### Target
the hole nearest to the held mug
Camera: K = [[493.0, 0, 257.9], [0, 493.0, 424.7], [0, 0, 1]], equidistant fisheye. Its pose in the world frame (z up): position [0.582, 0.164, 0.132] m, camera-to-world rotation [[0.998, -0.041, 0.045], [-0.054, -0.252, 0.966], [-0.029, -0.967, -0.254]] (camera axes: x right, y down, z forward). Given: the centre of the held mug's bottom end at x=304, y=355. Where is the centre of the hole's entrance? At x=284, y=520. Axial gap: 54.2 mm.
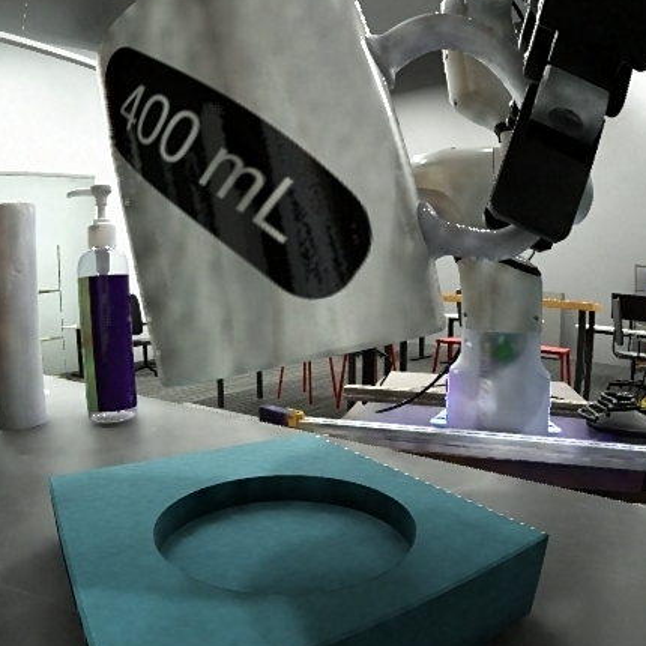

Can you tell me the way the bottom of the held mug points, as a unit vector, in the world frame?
[0.18, -0.11, -0.98]

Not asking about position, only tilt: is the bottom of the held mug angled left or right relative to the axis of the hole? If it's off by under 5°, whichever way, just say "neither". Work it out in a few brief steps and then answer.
Bottom at x=304, y=355
50 mm back along its center line: x=268, y=193
If it were straight, that would be at x=300, y=186
The difference has a component of 32.3 px left
At about 3.42 px/mm, that's 32.3 / 3.42 = 9.4 mm
Its top leans asin(9.4 / 50) = 11° that way, so its bottom points right
Final answer: right

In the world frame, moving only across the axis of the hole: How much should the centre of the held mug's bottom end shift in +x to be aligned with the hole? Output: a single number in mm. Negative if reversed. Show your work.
Move right ≈ -6.5 mm, along [0.99, -0.12, 0.00]
Move away from the camera ≈ 2.7 mm, along [0.12, 0.99, 0.00]
x: -6.5 × 0.99 + 2.7 × 0.12 = -6.1 mm
Final answer: -6.1

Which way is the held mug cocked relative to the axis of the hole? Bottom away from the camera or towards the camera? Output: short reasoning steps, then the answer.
If it were straight, the held mug would be seen about 83° from end-on
It's seen about 88° from end-on
Its top leans 88 - 83 = 5° away from the camera, so its bottom points towards the camera
Final answer: towards

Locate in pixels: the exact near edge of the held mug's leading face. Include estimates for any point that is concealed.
x=305, y=362

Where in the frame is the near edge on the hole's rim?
x=281, y=594

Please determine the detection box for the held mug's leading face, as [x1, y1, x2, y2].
[161, 329, 447, 388]

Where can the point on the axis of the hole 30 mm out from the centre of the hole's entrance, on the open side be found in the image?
x=283, y=432

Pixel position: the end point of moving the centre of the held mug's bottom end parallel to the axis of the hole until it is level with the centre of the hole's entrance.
x=304, y=524
